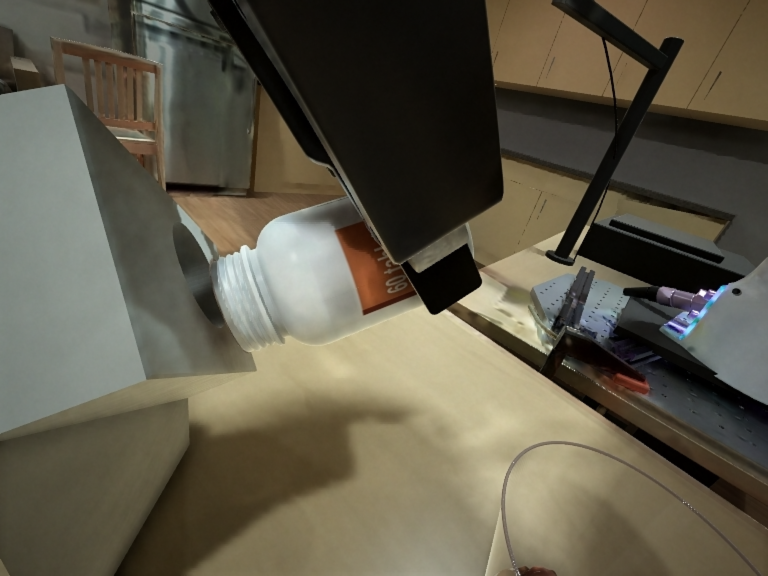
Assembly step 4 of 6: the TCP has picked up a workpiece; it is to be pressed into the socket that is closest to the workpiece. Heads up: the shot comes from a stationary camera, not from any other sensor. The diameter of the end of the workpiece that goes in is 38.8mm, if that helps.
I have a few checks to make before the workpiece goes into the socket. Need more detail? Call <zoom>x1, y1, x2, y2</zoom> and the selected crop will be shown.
<zoom>60, 170, 430, 540</zoom>
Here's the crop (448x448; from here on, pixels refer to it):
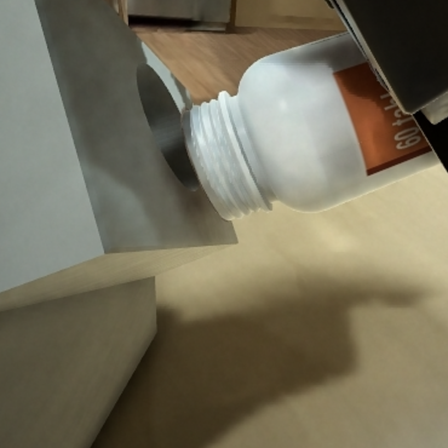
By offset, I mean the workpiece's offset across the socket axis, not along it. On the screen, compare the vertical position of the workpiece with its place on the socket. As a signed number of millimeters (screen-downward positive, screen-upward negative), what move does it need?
-14.1 mm
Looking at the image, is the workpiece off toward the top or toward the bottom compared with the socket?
It's off toward the bottom of the image.
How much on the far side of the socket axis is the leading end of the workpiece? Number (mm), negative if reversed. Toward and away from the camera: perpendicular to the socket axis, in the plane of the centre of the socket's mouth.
-5.3
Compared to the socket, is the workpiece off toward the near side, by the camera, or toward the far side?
Toward the near side, 5.3 mm.
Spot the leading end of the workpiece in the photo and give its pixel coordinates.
(207, 165)
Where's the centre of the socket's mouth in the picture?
(171, 127)
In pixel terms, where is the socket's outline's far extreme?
(186, 126)
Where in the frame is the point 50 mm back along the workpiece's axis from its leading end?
(362, 110)
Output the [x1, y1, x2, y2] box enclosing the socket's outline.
[136, 62, 199, 191]
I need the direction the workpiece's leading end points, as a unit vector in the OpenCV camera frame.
[-0.91, 0.35, -0.22]
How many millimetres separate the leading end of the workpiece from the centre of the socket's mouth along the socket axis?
6.6 mm
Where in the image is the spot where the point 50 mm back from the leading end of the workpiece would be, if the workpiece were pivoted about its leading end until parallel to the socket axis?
(363, 113)
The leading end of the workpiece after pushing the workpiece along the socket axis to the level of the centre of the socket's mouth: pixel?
(185, 173)
